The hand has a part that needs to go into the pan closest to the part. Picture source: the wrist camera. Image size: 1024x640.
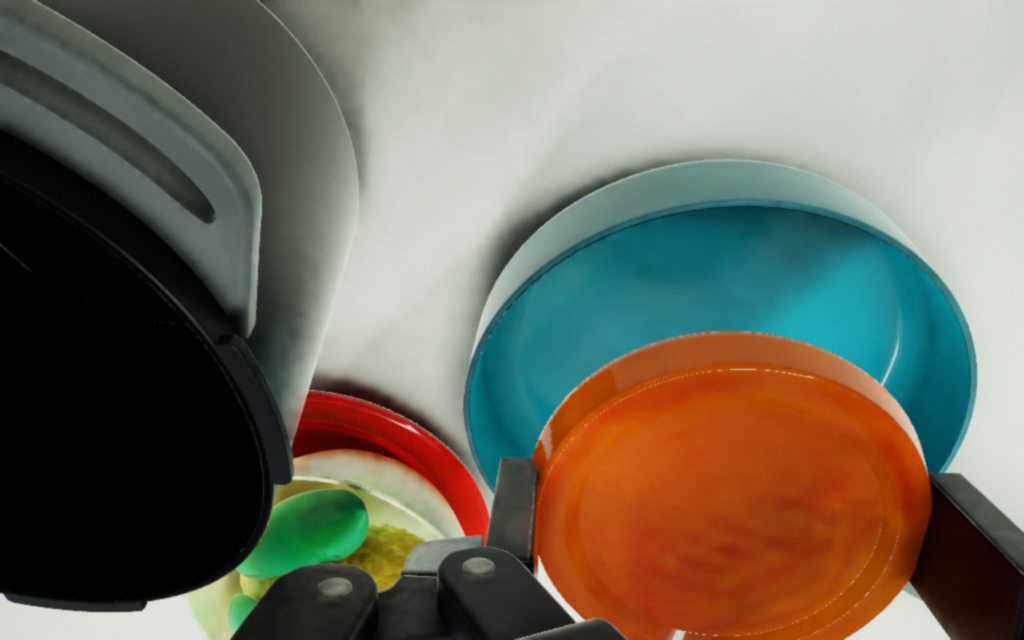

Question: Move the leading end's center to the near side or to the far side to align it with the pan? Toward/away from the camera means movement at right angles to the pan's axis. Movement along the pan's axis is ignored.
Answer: Far side

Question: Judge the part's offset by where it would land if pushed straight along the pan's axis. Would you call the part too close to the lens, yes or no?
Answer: Yes

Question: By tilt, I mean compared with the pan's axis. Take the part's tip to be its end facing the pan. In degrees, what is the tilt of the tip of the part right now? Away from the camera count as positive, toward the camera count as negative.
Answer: +4.4°

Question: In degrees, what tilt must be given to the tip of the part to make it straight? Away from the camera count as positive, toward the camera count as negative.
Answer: -4.4°

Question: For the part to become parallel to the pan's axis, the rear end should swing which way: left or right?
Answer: Left
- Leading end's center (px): (716,492)
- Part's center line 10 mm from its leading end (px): (725,529)
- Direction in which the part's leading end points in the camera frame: [0.05, -0.49, 0.87]
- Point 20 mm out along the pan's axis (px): (721,483)
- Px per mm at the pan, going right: 4.4
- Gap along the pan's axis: 36.9 mm
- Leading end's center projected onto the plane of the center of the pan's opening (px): (696,372)
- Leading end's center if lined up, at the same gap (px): (731,544)
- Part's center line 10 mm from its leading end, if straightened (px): (723,532)
